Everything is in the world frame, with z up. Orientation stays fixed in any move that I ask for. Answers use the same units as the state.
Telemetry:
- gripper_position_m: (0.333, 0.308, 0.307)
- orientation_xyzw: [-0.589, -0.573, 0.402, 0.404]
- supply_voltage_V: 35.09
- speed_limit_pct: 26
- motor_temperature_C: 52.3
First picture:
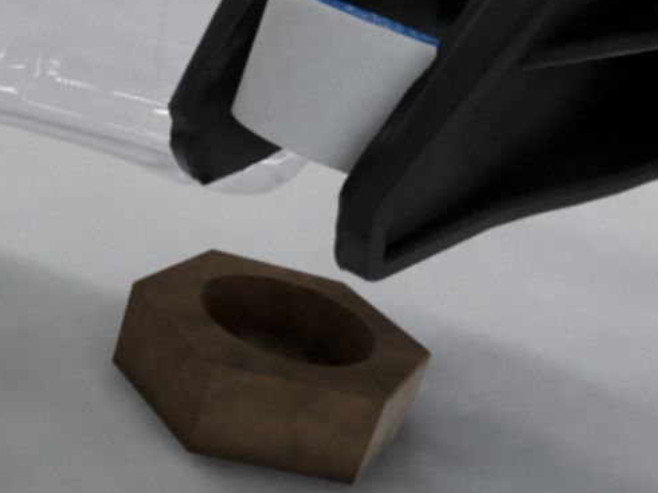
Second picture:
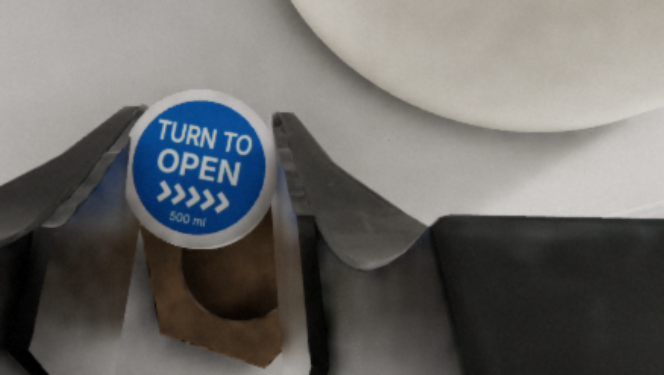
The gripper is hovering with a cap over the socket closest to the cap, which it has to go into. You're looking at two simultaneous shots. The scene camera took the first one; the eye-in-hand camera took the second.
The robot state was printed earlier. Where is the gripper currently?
(0.333, 0.308, 0.307)
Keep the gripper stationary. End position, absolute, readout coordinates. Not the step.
(0.333, 0.308, 0.307)
